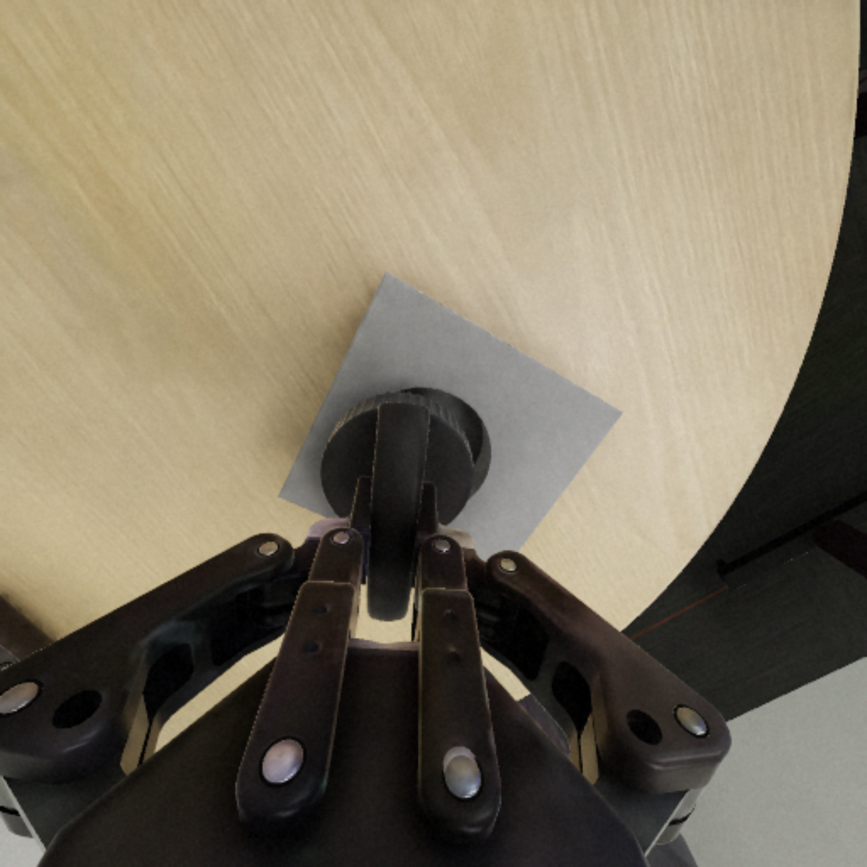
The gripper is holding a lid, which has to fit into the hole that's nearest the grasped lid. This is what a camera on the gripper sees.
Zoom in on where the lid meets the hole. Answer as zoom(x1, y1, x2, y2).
zoom(250, 350, 570, 670)
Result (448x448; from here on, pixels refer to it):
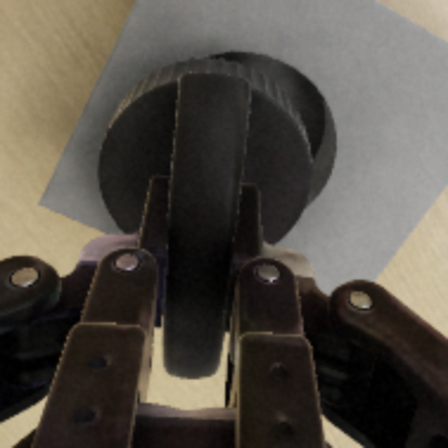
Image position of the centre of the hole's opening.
(239, 148)
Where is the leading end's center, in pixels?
(208, 151)
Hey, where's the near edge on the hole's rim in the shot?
(243, 51)
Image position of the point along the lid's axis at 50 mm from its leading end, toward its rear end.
(202, 235)
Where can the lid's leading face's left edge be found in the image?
(108, 148)
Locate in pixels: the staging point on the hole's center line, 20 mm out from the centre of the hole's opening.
(239, 173)
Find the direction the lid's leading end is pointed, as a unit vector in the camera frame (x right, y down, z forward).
[-0.05, -0.39, 0.92]
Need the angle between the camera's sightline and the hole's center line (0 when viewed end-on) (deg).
24 degrees
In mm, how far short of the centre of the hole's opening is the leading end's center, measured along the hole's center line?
5.0 mm
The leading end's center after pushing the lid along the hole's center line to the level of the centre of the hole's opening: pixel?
(209, 145)
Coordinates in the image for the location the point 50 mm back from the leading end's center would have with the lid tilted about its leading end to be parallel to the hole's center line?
(201, 229)
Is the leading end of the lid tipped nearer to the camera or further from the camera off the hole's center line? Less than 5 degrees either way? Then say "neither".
neither
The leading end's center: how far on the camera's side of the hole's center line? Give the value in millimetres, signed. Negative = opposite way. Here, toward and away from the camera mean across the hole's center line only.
0.8
